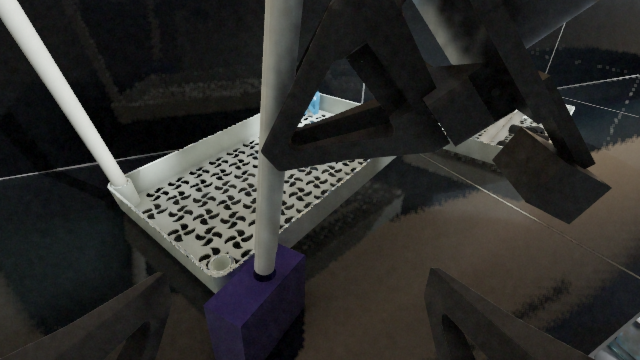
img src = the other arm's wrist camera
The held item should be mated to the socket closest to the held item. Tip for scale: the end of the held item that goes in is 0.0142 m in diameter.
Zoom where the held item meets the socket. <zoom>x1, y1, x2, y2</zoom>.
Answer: <zoom>200, 220, 310, 330</zoom>
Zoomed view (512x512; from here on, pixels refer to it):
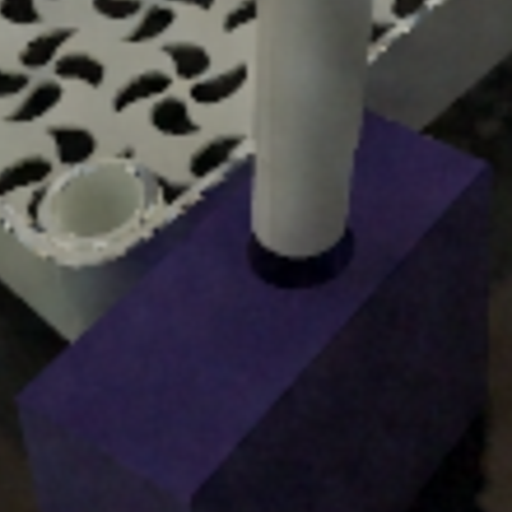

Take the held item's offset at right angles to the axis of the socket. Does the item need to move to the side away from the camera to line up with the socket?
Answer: Yes

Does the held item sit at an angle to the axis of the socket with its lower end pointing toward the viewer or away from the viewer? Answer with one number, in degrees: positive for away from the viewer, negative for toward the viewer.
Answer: 2

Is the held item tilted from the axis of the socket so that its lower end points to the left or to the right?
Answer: Left
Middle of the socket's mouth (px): (301, 247)
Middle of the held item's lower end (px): (298, 226)
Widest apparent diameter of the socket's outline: 110 px
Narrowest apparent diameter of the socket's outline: 80 px
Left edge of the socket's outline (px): (246, 254)
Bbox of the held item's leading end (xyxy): [251, 192, 345, 261]
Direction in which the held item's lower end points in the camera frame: [-0.14, 0.85, 0.50]
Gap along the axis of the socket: 8 mm
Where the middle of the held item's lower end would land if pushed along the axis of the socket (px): (301, 267)
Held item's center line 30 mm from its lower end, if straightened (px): (286, 57)
